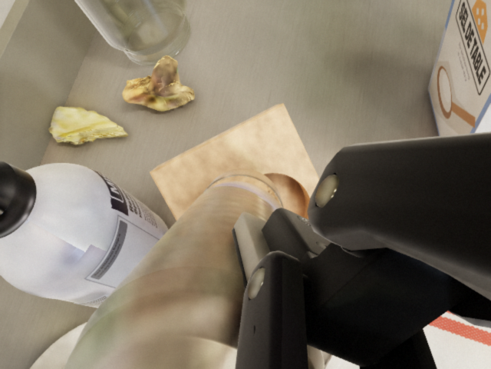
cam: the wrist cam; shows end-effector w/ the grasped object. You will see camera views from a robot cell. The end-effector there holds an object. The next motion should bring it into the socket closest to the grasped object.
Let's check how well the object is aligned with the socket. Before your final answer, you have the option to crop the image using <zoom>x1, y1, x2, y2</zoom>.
<zoom>100, 79, 390, 369</zoom>
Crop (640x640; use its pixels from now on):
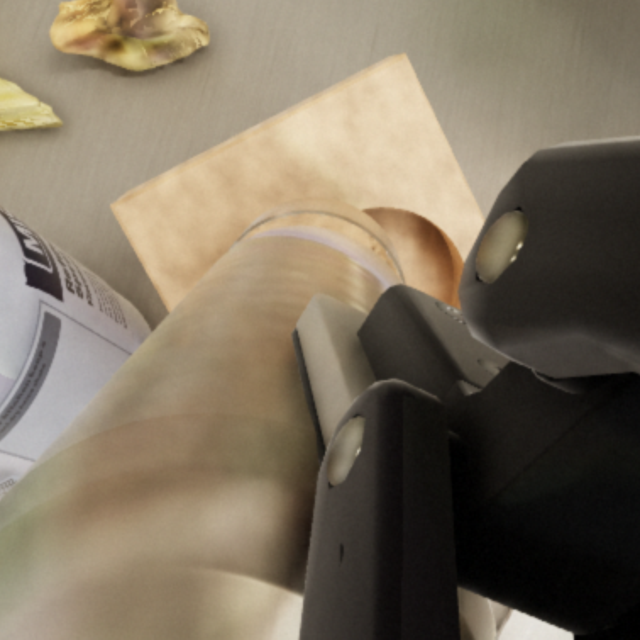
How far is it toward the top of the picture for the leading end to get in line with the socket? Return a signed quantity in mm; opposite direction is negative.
-6.3
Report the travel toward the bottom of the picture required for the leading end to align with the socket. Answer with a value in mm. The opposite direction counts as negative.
+6.3
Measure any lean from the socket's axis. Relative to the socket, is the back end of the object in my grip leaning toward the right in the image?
No
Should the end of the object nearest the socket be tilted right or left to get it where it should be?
left
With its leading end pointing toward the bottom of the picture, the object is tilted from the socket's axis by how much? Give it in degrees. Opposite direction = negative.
+1
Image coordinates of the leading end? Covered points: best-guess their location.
[315, 283]
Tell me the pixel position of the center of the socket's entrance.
[381, 294]
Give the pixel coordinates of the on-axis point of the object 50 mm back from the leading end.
[305, 323]
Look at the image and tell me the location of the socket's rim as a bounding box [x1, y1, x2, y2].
[293, 207, 468, 379]
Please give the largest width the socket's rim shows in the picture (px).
177 px
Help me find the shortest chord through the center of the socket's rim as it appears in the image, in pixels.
170 px
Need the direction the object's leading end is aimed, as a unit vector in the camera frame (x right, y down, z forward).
[0.04, -0.14, 0.99]
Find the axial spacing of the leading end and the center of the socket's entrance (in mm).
10.5 mm
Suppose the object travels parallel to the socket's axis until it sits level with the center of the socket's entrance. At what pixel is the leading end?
[313, 276]
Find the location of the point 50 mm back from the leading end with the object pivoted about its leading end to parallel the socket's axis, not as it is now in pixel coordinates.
[325, 328]
